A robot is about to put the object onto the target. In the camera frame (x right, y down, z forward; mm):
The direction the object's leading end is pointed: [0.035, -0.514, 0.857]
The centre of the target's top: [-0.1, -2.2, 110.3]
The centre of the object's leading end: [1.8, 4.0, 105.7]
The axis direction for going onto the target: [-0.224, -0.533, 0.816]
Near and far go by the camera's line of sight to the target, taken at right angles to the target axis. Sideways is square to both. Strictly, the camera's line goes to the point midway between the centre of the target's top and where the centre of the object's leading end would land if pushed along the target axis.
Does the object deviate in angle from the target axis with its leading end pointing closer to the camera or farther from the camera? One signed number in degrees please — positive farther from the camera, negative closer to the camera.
7
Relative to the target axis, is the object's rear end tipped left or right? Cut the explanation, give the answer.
left
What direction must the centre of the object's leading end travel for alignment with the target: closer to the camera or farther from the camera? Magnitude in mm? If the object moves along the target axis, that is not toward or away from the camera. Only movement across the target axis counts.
2.6 mm closer
